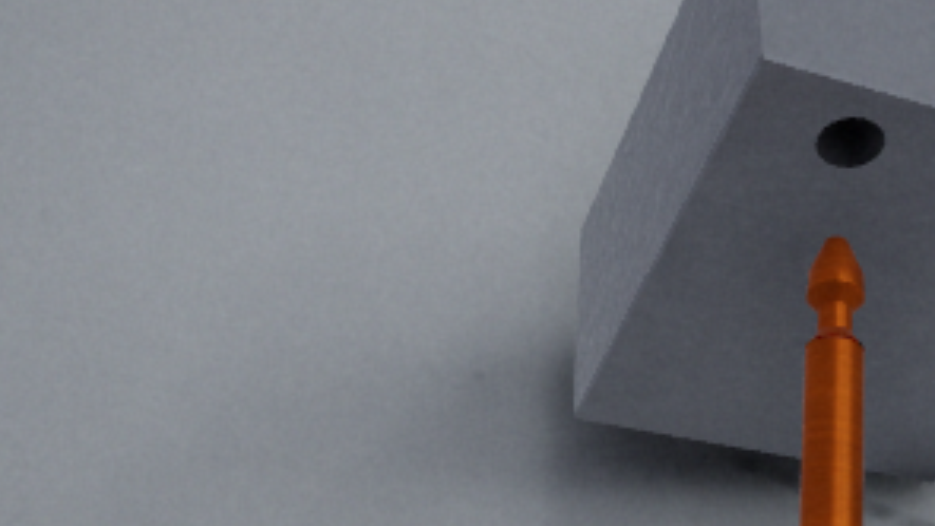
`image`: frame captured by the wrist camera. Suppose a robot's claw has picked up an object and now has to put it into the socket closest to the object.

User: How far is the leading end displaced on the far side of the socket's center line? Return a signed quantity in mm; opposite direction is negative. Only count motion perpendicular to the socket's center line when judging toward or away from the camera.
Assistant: -4
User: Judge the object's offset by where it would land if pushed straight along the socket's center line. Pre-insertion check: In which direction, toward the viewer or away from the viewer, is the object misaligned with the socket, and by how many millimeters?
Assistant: Toward the viewer, 4 mm
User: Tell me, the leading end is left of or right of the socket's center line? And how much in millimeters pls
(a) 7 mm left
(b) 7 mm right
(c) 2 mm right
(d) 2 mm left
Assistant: d
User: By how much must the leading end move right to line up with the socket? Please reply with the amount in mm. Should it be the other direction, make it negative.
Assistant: 2
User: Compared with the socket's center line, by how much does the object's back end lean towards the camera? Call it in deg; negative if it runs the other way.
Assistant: -3
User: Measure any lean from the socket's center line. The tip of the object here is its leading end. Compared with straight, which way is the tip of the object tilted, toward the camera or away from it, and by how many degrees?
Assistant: Toward the camera, 3°
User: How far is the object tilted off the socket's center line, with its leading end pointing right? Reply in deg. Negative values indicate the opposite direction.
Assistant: 6
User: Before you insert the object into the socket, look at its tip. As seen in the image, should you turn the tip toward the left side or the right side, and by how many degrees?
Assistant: The left side, 6 degrees
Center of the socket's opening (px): (850, 143)
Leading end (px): (836, 241)
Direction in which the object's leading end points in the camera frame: [0.04, -0.85, 0.53]
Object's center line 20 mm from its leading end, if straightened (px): (856, 430)
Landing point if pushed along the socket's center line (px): (822, 112)
